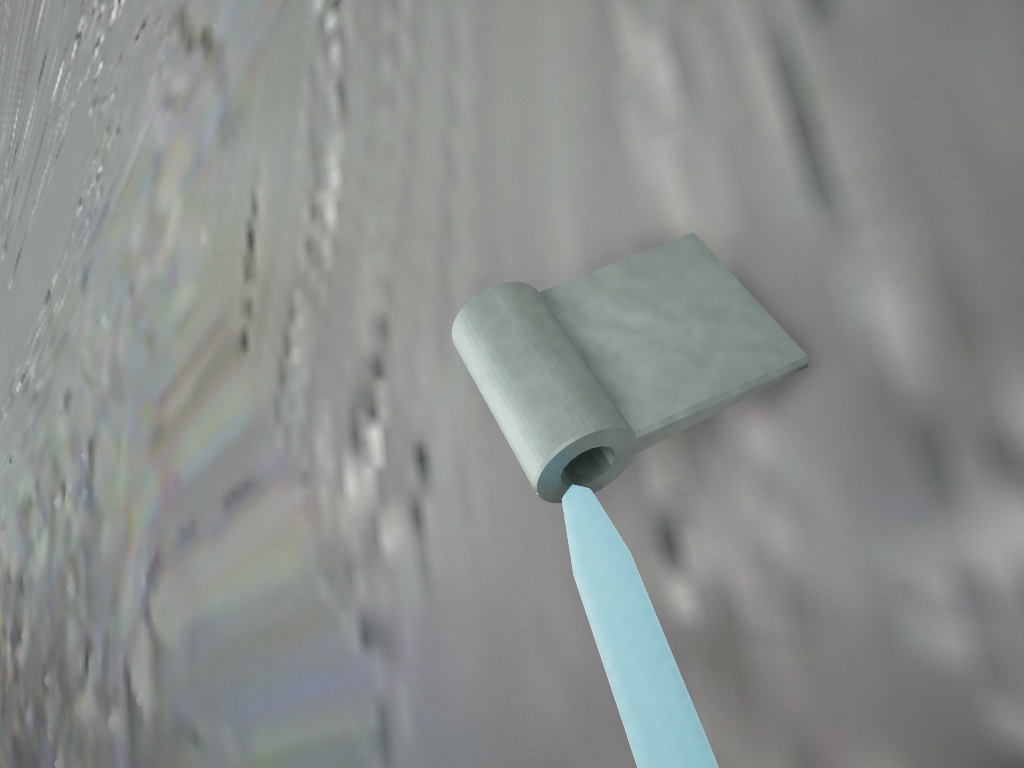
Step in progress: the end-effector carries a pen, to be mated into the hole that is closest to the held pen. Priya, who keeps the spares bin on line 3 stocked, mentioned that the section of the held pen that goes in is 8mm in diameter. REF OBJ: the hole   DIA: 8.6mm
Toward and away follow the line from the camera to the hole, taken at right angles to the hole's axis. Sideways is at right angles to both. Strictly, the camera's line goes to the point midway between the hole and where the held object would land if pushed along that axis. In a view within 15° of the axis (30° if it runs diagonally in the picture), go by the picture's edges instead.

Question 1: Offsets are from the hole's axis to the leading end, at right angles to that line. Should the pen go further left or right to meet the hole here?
right

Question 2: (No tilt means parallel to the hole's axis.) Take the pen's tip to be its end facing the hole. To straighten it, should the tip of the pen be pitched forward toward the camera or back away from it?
The tip should be pitched forward toward the camera.

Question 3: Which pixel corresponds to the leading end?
(572, 484)

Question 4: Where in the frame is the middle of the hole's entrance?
(587, 466)

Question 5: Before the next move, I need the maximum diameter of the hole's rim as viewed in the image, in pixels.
60 px

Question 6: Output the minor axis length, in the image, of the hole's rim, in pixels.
29 px

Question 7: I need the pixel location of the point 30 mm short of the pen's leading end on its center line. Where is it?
(648, 688)

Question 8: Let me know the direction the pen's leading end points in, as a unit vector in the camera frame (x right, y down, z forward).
[-0.25, -0.73, 0.63]

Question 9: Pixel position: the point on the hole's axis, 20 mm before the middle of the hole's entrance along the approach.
(660, 584)

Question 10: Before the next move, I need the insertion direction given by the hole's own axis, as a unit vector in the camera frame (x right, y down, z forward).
[-0.41, -0.69, 0.59]

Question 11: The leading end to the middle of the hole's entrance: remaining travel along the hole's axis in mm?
1.1 mm

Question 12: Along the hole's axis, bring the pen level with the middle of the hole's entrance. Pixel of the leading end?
(568, 478)
